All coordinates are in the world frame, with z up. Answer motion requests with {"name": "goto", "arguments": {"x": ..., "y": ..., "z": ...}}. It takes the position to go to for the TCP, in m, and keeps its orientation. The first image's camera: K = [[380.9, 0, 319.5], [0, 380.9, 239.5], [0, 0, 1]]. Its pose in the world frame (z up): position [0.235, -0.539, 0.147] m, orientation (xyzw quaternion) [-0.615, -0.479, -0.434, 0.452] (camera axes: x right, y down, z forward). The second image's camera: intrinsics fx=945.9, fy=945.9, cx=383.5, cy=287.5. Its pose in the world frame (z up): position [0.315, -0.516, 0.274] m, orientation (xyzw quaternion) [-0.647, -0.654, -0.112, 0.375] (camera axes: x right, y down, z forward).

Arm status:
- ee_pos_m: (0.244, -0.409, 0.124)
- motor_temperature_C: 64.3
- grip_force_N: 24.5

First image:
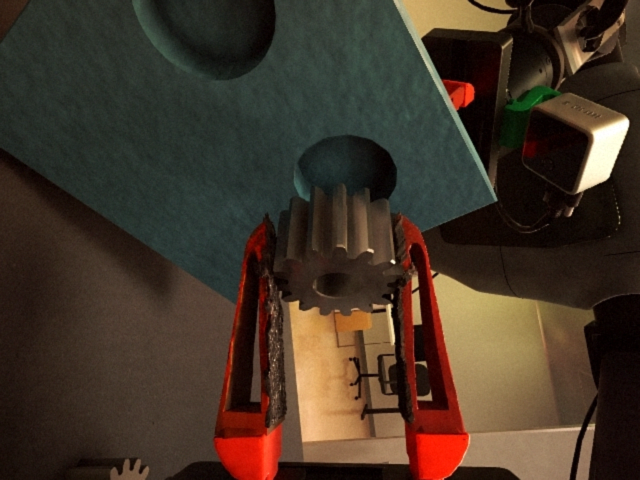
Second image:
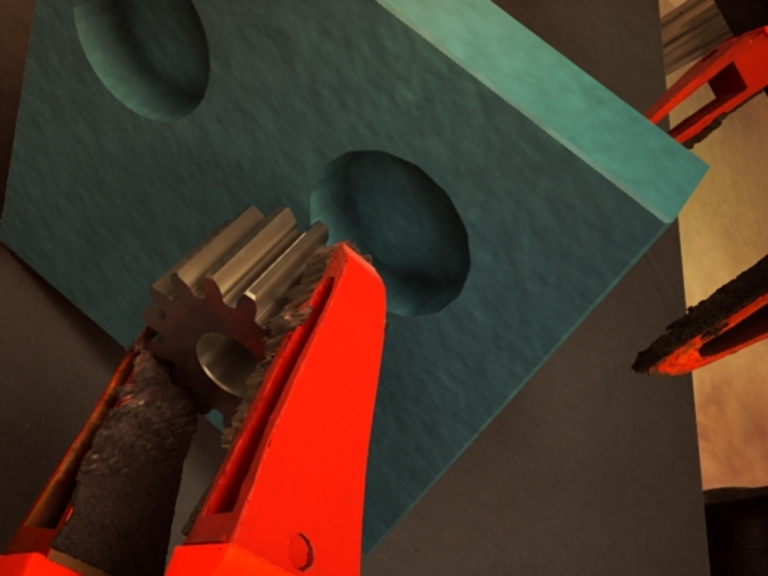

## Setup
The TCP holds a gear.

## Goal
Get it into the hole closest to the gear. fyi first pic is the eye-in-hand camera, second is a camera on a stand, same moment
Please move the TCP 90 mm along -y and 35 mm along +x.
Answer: {"name": "goto", "arguments": {"x": 0.279, "y": -0.499, "z": 0.124}}
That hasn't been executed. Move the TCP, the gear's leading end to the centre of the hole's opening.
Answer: {"name": "goto", "arguments": {"x": 0.227, "y": -0.384, "z": 0.126}}
